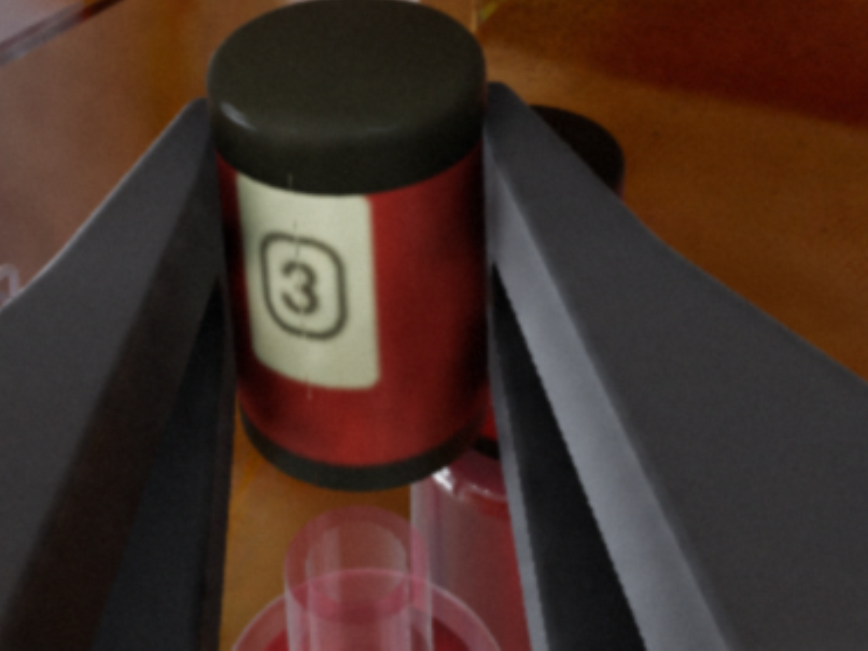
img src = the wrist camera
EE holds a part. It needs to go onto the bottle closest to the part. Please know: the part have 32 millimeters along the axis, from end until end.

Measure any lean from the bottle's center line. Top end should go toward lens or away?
away
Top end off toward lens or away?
toward
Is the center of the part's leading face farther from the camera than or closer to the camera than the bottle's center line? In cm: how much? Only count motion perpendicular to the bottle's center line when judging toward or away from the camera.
Closer, 0.2 cm
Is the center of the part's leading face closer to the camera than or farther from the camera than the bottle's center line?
Closer
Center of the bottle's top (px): [356, 561]
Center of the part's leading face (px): [364, 388]
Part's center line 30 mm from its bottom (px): [346, 73]
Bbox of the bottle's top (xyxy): [284, 505, 429, 625]
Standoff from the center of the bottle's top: 1.9 cm
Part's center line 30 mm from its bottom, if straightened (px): [348, 63]
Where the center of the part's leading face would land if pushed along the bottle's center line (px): [374, 574]
